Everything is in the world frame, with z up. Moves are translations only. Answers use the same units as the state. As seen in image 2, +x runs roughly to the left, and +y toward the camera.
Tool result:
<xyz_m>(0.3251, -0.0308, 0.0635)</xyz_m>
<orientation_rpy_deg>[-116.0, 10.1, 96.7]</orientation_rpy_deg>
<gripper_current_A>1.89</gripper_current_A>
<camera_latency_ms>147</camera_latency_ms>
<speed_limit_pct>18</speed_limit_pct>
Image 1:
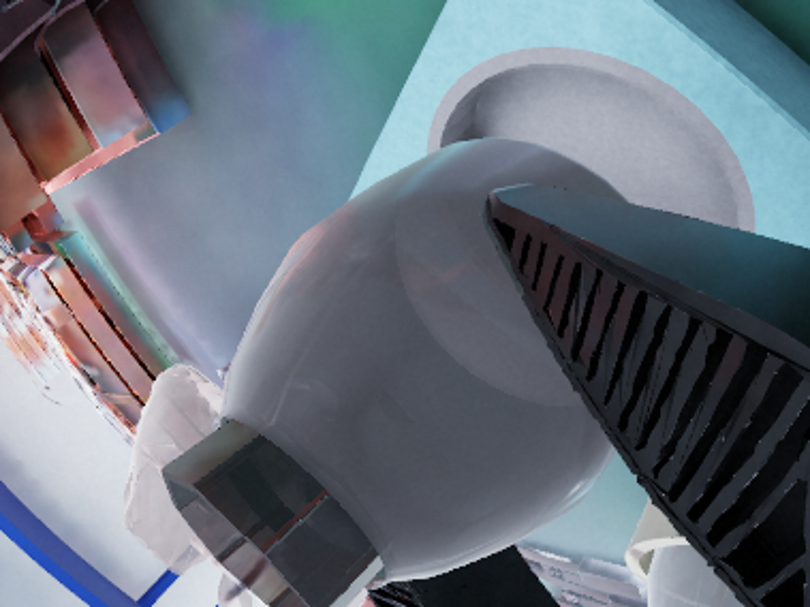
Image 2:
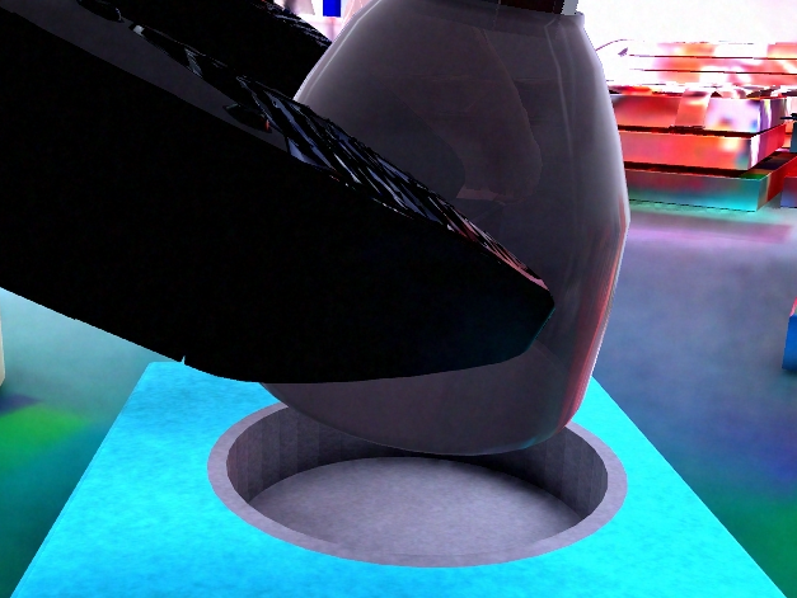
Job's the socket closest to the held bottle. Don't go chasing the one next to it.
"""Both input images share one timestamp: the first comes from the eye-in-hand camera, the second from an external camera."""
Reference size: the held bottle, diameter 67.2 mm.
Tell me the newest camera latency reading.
147 ms
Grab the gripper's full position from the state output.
(0.3251, -0.0308, 0.0635)
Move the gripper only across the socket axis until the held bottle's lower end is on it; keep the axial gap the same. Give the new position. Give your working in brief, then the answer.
Now at (0.3251, -0.0308, 0.0635)
Move by (-0.0016, 0.0129, 0.0000)
x: 0.3251 - 0.0016 = 0.3235
y: -0.0308 + 0.0129 = -0.0179
z: 0.0635 + 0.0000 = 0.0635
=> (0.3235, -0.0179, 0.0635)
